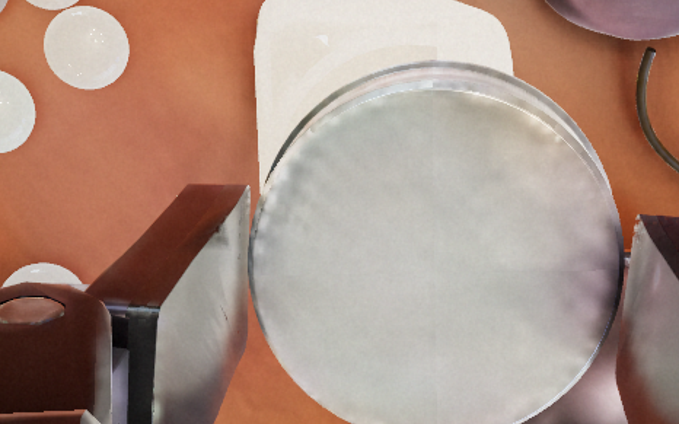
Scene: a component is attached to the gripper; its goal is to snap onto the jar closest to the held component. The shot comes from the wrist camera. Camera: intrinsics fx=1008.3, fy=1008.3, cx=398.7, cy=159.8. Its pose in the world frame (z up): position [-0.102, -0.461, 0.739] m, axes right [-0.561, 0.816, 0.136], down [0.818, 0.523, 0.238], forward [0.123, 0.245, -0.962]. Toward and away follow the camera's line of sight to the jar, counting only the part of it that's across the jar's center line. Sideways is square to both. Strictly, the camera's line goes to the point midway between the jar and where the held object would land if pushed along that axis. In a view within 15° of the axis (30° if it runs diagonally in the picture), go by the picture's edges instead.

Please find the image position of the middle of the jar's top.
(407, 177)
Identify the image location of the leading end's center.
(435, 239)
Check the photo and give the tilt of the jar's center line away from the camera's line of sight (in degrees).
17
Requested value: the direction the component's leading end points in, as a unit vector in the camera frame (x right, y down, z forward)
[0.04, -0.24, 0.97]
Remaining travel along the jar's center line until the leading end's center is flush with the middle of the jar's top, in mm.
23 mm
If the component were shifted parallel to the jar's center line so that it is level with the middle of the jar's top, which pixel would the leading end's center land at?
(408, 189)
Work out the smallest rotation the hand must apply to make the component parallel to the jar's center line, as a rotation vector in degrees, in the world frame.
[-8, -6, 0]
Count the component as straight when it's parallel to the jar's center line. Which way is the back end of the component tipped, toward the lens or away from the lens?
Toward the lens
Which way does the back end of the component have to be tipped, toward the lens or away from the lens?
Away from the lens
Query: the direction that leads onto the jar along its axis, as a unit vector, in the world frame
[0.00, 0.00, -1.00]
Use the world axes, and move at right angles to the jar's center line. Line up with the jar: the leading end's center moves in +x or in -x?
-x
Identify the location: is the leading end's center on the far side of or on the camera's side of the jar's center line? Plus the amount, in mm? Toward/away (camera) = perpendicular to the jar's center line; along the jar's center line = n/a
2 mm to the far side
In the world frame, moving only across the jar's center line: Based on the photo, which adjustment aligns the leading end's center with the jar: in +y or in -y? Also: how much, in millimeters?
1 mm -y
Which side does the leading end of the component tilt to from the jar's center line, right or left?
right
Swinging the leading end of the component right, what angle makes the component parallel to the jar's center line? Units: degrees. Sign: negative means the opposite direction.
-9
